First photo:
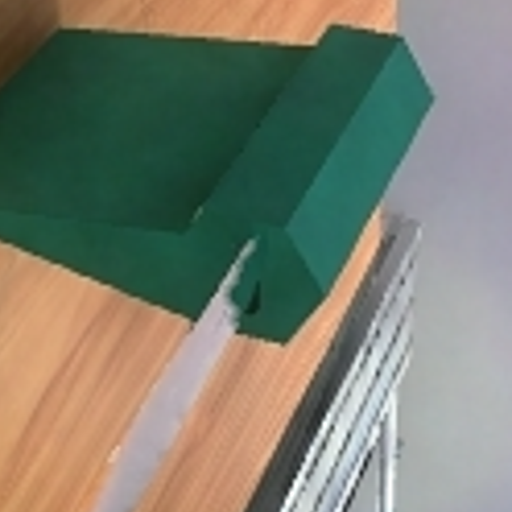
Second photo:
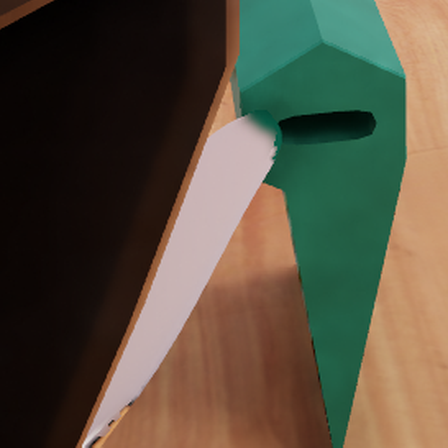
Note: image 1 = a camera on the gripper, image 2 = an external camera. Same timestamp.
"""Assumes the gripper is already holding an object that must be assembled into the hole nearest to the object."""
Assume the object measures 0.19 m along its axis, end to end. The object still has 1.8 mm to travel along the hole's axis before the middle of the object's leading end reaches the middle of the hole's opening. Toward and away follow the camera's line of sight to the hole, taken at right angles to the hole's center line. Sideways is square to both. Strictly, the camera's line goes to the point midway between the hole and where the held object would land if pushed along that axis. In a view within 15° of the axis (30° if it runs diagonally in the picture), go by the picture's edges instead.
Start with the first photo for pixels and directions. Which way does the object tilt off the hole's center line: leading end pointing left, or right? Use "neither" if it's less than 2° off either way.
neither
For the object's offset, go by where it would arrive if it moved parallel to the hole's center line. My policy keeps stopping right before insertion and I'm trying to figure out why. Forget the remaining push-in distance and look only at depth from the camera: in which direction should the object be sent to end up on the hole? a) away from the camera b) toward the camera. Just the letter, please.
a
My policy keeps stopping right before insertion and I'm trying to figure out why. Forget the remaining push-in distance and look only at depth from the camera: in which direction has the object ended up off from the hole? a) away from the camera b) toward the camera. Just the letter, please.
b
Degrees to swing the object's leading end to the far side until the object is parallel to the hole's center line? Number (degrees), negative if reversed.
-19
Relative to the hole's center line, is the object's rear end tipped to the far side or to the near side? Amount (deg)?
Near side, 19°
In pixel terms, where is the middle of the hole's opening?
[244, 279]
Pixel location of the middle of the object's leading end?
[265, 245]
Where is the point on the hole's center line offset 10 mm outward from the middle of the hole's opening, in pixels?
[220, 317]
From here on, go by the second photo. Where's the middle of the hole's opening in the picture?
[325, 127]
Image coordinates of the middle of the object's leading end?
[262, 112]
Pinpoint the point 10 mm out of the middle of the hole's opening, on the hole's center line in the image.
[335, 160]
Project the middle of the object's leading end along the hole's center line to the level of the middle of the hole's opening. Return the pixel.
[260, 107]
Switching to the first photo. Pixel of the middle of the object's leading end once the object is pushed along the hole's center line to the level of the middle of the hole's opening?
[269, 238]
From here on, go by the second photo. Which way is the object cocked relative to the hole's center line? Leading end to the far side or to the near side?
Far side
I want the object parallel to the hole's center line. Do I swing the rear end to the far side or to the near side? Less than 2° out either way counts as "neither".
Far side
